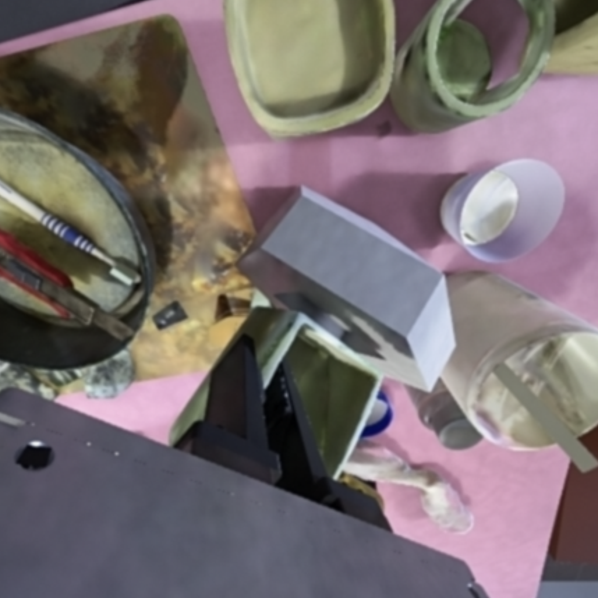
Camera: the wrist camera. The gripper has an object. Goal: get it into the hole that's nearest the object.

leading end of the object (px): [315, 336]
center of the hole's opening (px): [324, 324]
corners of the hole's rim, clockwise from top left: [270, 293], [306, 291], [390, 362], [336, 346]
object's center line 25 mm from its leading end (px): [295, 371]
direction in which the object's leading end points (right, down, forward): [0.51, -0.83, 0.22]
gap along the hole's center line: 15.3 mm
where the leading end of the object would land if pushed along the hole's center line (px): [329, 316]
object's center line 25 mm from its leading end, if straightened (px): [293, 370]

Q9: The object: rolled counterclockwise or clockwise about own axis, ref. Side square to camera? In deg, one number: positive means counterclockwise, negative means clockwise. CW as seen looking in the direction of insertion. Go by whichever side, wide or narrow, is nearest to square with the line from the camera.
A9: -30.8

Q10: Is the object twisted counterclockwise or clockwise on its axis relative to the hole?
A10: clockwise

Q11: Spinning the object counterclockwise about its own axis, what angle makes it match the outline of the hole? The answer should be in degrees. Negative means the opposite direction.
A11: +5.9

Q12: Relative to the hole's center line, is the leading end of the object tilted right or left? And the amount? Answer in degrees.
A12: left, 3.7 deg

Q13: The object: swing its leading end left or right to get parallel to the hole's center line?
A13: right

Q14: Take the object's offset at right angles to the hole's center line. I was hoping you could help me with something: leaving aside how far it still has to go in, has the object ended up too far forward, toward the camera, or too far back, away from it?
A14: forward

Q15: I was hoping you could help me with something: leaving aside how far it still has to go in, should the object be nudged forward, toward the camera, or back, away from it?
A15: back
